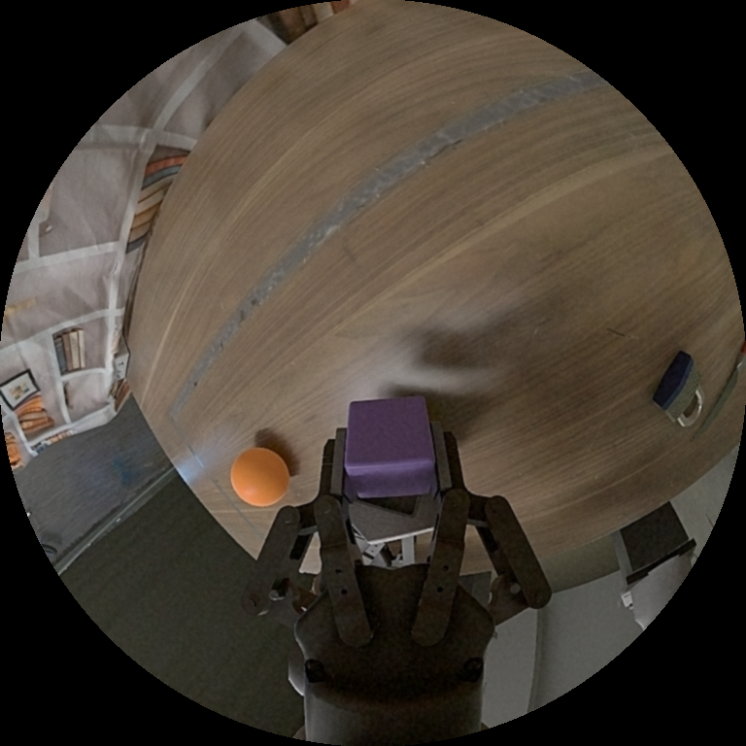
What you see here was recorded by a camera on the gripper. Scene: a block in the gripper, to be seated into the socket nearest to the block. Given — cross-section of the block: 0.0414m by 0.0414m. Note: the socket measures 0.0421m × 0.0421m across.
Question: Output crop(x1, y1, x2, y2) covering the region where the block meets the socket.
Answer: crop(320, 410, 470, 560)
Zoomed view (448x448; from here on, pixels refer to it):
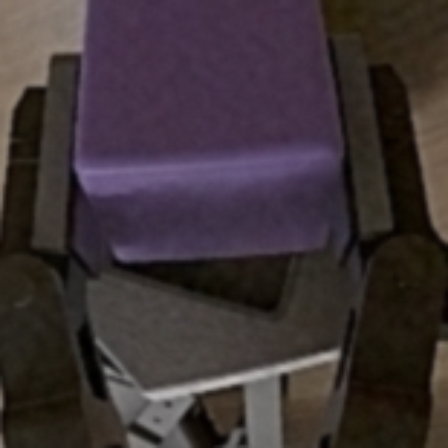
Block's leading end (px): [217, 168]
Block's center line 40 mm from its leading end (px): [203, 57]
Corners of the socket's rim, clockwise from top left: [152, 95], [326, 139], [277, 315], [88, 258]
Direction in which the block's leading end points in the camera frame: [0.12, 0.74, 0.66]
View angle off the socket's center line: 18°
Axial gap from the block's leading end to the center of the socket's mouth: 0.013 m
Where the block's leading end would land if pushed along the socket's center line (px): [217, 188]
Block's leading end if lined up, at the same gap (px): [209, 181]
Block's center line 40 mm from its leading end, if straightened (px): [213, 83]
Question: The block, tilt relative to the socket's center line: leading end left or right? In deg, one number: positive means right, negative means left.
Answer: 2
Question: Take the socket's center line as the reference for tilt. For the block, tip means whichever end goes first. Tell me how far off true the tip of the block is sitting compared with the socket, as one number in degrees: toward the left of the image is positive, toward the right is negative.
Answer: -2°
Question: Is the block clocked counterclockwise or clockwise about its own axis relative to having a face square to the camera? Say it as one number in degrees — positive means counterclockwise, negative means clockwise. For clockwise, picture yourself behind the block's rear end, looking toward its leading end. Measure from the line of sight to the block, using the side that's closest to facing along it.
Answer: -4
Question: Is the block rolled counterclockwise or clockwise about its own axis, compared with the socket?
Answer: Counterclockwise
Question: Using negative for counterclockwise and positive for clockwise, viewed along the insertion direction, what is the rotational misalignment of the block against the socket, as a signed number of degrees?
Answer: -20°
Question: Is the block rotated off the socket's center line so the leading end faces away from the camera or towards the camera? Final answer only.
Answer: Towards
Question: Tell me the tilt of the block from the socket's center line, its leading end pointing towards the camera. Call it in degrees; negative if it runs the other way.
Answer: 7
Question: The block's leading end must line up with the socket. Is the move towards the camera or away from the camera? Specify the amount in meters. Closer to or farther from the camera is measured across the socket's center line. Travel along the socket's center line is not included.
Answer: Towards, 0.003 m
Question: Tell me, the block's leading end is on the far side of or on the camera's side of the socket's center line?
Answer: Far side
